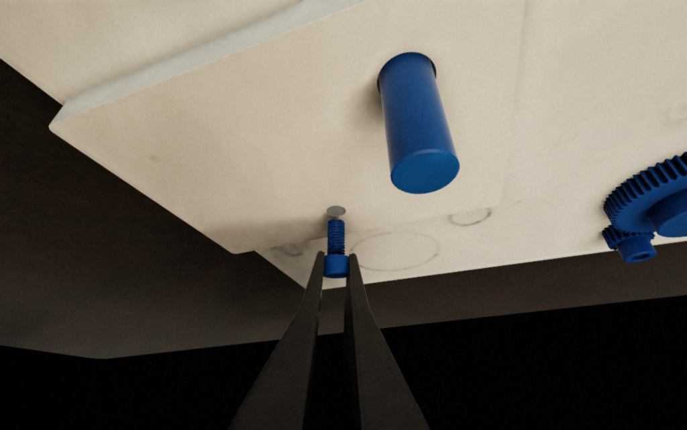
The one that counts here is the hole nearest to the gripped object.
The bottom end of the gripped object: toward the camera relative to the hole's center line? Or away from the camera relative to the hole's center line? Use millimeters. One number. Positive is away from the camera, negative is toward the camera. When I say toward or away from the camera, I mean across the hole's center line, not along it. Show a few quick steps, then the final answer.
Leading end at (336, 222), hole at (336, 211)
Gap along the axis ≈ 6.4 mm
Pushed straight in, it lands at (336, 211)
Its miss has a component of 0.4 px toward the camera
Scale that way ≈ 1.15 px/mm
Offset = 0.4 / 1.15 = 0.3 mm
Answer: -0.3
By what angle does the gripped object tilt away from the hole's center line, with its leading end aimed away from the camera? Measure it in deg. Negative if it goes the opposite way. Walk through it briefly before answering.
Leading end at (336, 222)
20 mm back along its center line: (335, 264)
If it were straight, that would be at (336, 261)
The difference has a component of 3.4 px away from the camera
At about 0.95 px/mm, that's 3.4 / 0.95 = 3.6 mm
Its rear end leans asin(3.6 / 20) = 10° that way, so its leading end points toward the camera
Answer: -10
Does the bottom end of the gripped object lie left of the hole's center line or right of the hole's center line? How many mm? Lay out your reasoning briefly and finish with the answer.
Leading end at (336, 222), hole at (336, 211)
Gap along the axis ≈ 6.4 mm
Pushed straight in, it lands at (336, 211)
Its miss has a component of 0.2 px right
Scale that way ≈ 2.07 px/mm
Offset = 0.2 / 2.07 = 0.1 mm
Answer: Right, 0.1 mm
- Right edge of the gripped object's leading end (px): (345, 222)
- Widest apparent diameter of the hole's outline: 19 px
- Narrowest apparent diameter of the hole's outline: 10 px
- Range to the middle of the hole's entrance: 15.2 cm
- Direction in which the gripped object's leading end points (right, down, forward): [0.00, -0.92, 0.39]
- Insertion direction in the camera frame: [-0.01, -0.84, 0.55]
